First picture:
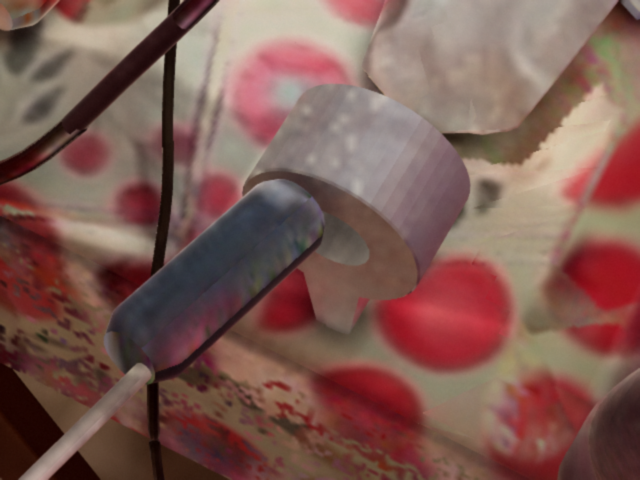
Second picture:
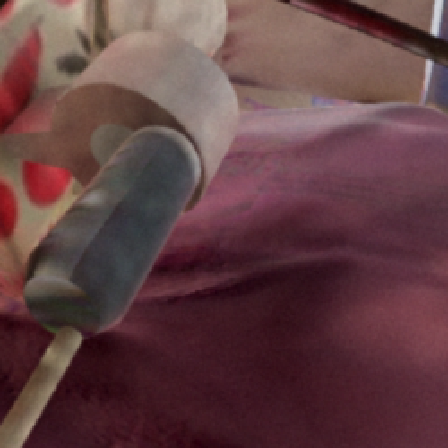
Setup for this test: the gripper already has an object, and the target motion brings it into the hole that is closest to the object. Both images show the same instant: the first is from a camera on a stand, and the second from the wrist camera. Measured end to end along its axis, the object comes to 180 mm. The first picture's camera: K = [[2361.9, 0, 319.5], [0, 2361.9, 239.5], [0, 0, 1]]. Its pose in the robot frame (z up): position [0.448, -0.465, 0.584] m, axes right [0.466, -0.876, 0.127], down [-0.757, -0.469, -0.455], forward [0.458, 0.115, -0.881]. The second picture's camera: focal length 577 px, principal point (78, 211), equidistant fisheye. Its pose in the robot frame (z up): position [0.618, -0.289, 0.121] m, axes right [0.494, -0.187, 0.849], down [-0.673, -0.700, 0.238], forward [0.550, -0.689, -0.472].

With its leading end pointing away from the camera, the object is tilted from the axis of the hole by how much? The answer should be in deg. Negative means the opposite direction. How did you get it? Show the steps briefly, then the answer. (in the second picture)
Leading end at (166, 156)
50 mm back along its center line: (92, 270)
If it were straight, that would be at (73, 296)
The difference has a component of 26.1 px toward the camera
At about 2.2 px/mm, that's 26.1 / 2.2 = 11.9 mm
Its back end leans asin(11.9 / 50) = 14° that way, so its leading end points away from the camera
=> 14
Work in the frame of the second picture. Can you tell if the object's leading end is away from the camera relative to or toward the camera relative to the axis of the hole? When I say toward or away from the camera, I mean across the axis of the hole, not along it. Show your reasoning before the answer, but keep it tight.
The second picture: leading end at (166, 156), hole at (124, 156)
The first picture: leading end at (299, 206), hole at (329, 236)
Let g be the gap along the axis, d the offset away from the second picture's camera, and s the offset to the right in the second picture
s ≈ 9.7 mm
In the second picture it looks -6.8 mm out along the axis: 0.76 g + 0.65 d - 0.02 s = -6.8
In the first picture it looks -10.5 mm across the axis (right is positive): 0.91 d + 0.41 s = -10.5
Solving: g = 4.9 mm, d = -15.9 mm
=> Toward
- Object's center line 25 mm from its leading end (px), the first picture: (236, 264)
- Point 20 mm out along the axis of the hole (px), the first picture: (292, 296)
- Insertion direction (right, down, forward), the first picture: [0.47, -0.76, 0.46]
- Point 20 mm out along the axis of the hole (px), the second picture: (91, 201)
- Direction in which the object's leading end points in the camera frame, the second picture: [0.41, -0.54, 0.73]
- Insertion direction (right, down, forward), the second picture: [0.49, -0.67, 0.55]
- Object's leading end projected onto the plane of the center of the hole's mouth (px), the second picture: (173, 144)
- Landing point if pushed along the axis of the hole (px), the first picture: (308, 191)
